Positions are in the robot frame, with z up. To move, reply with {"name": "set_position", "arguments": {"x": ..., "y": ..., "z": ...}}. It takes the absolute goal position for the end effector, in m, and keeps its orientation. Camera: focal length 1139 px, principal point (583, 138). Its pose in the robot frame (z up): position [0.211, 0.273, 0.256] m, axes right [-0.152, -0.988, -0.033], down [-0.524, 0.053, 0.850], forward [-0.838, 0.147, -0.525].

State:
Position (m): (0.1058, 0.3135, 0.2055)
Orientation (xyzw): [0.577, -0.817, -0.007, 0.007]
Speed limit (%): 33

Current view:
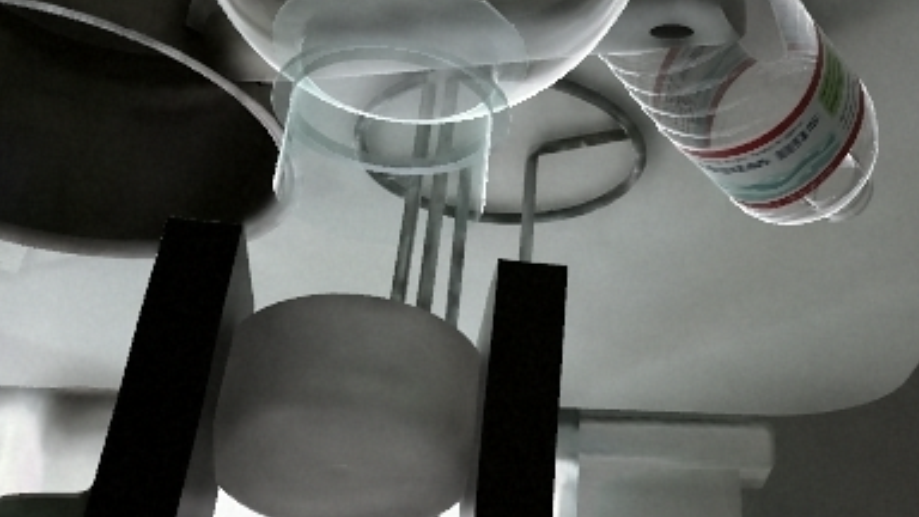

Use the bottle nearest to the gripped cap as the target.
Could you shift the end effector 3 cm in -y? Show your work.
Now at (0.1058, 0.3135, 0.2055)
Move by (0.0000, -0.0300, 0.0000)
x: 0.1058 + 0.0000 = 0.1058
y: 0.3135 - 0.0300 = 0.2835
z: 0.2055 + 0.0000 = 0.2055
Answer: {"name": "set_position", "arguments": {"x": 0.1058, "y": 0.2835, "z": 0.2055}}

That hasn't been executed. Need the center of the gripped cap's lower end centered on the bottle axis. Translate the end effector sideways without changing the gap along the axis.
{"name": "set_position", "arguments": {"x": 0.1059, "y": 0.3136, "z": 0.2055}}
